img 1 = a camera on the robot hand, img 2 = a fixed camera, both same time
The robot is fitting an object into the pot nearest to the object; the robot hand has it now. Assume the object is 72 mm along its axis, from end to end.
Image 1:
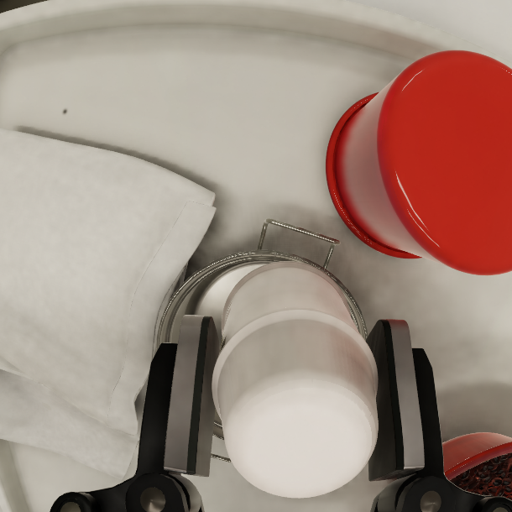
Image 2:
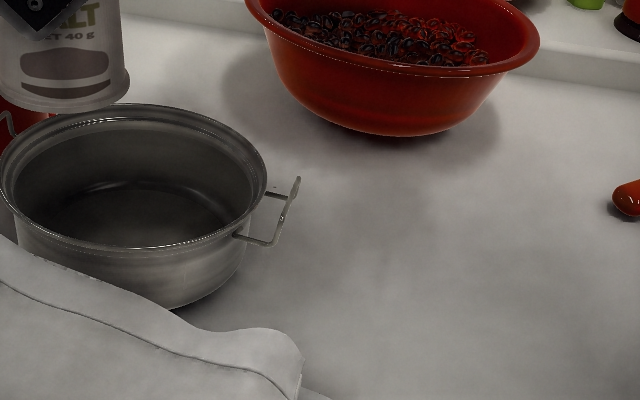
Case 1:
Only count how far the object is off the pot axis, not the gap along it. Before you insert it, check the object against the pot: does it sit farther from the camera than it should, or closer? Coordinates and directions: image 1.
Closer
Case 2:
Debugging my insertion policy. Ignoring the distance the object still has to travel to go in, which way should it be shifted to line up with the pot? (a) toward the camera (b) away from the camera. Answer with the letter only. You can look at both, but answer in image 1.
b
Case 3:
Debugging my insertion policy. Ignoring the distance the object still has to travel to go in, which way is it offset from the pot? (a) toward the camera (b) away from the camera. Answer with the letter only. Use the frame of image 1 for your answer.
a
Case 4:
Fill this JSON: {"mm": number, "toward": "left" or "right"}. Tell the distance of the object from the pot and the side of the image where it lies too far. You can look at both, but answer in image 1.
{"mm": 10, "toward": "right"}
